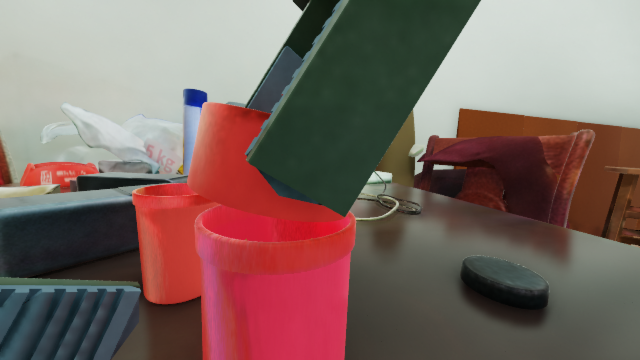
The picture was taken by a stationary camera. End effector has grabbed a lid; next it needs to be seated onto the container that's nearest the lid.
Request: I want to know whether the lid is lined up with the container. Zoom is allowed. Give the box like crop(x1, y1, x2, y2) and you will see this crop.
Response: crop(140, 50, 420, 330)
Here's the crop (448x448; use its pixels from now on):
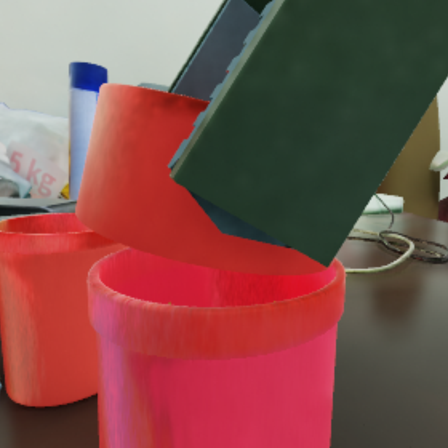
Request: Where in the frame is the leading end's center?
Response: (214, 229)
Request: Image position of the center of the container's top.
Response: (224, 261)
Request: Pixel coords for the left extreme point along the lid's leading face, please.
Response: (84, 202)
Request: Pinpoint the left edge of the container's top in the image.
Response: (93, 262)
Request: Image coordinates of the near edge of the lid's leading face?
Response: (210, 268)
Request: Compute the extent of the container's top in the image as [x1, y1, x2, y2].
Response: [87, 235, 344, 310]
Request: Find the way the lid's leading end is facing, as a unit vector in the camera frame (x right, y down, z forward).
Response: [-0.24, 0.96, 0.12]
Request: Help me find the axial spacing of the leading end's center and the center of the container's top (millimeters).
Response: 5
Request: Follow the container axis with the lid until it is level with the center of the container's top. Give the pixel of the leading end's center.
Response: (214, 253)
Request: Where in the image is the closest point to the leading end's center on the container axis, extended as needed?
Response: (225, 234)
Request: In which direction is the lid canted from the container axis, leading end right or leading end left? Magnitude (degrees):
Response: 11° left
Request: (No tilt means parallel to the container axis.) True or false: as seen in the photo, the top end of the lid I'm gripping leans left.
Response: False
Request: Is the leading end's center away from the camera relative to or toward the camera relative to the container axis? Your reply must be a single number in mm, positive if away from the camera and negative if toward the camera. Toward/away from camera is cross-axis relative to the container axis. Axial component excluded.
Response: +5
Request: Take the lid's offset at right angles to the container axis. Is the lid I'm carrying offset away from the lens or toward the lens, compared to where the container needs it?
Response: It's offset away from the lens.
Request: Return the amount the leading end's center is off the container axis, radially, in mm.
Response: 6
